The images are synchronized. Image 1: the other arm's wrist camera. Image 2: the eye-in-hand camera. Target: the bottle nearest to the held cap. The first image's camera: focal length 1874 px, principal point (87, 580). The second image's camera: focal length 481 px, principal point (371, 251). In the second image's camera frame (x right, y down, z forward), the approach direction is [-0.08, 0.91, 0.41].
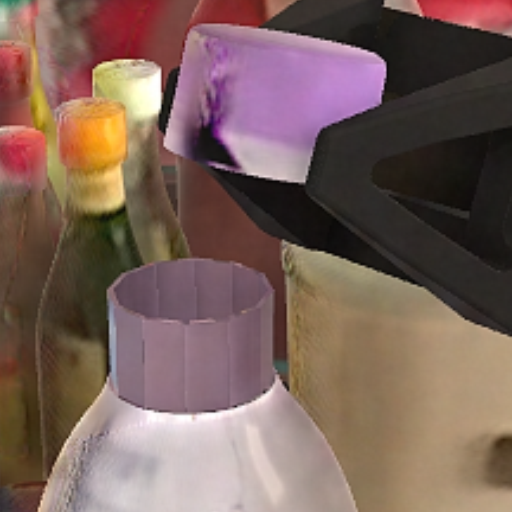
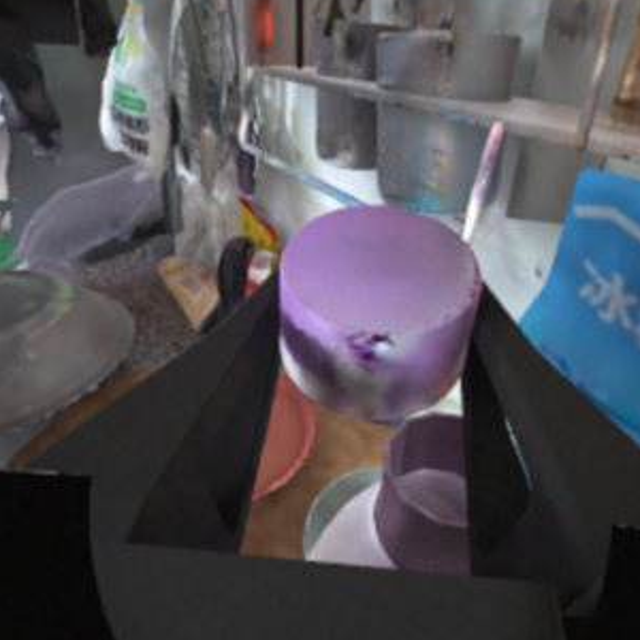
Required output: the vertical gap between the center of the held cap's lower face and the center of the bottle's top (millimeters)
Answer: 40.6

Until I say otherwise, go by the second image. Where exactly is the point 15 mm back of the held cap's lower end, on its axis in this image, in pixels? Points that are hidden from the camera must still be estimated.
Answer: (377, 298)

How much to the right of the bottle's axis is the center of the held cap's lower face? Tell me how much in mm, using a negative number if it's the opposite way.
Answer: -27.7

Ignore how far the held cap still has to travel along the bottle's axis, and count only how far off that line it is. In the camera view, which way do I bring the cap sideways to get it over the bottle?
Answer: To the right

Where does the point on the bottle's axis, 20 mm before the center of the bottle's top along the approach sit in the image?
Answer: (465, 410)

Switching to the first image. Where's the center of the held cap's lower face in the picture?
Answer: (265, 163)

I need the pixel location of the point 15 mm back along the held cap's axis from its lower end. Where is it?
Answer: (277, 99)

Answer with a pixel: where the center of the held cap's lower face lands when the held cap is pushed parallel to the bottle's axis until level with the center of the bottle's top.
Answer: (264, 322)

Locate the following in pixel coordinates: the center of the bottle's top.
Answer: (190, 289)

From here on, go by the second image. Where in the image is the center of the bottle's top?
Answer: (454, 462)

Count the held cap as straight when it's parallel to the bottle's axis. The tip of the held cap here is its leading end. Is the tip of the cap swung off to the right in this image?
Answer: No.

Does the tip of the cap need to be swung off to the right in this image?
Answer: Yes.

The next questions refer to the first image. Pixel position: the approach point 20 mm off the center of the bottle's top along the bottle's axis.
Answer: (189, 215)

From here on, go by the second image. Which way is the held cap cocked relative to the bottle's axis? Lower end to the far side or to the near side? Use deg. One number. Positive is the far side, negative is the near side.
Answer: 15.1

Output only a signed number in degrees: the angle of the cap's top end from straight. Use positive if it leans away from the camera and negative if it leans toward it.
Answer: -15.1

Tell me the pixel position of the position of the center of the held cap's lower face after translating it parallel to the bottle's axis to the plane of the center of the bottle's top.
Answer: (361, 450)

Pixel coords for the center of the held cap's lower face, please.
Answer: (373, 338)

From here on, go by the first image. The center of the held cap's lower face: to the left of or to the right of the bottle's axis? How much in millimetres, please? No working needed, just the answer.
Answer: 18.6 mm right

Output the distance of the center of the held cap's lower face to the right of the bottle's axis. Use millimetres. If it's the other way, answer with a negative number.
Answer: 18.6
